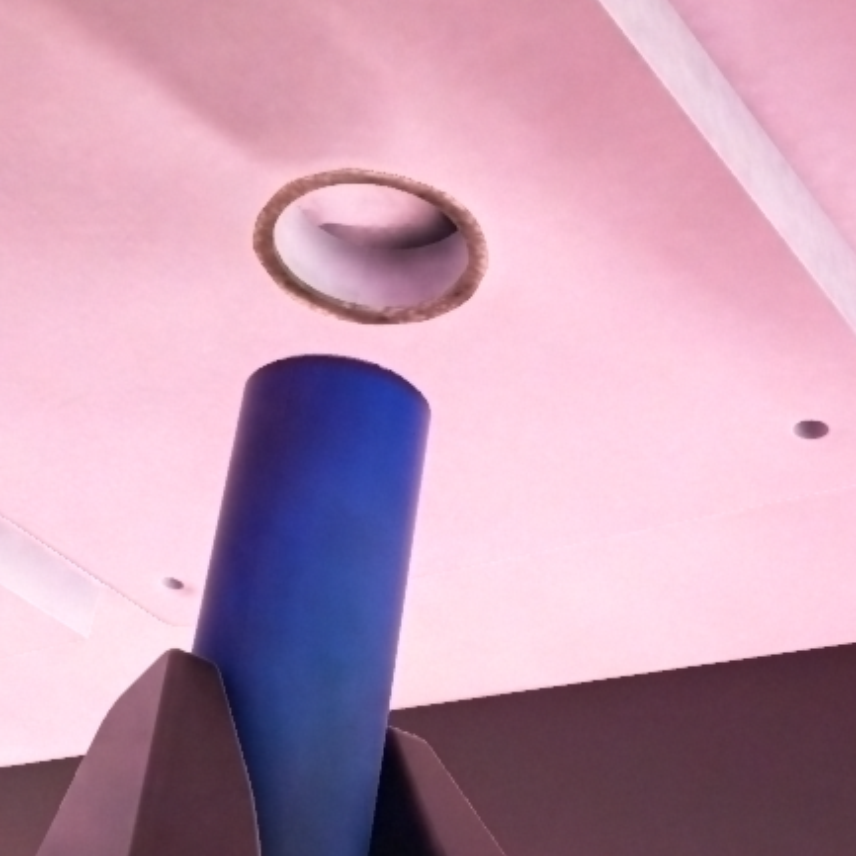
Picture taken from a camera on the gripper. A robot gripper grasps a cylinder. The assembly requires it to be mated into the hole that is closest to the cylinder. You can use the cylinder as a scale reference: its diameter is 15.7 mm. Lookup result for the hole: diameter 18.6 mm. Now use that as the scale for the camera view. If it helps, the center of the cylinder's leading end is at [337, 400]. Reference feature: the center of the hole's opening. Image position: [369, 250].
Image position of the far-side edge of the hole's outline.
[357, 309]
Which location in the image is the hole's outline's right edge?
[467, 268]
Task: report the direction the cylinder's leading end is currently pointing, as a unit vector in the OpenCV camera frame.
[0.19, -0.89, 0.40]
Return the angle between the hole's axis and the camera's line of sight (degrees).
51.1 degrees
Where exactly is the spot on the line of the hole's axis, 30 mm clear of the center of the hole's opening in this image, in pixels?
[316, 523]
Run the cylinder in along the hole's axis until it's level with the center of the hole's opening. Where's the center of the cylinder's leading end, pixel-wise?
[377, 192]
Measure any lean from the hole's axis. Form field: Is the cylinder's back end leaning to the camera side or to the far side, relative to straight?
The back end leans 4.2° to the far side.
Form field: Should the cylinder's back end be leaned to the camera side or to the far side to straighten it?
The back end should be leaned 4.2° to the camera side.
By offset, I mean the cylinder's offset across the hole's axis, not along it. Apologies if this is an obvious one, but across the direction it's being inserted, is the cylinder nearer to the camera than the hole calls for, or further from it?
nearer
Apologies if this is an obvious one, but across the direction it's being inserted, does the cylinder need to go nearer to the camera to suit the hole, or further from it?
further
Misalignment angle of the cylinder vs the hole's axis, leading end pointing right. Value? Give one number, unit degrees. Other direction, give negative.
-1.0
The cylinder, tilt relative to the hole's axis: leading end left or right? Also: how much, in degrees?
Left, 1.0 degrees
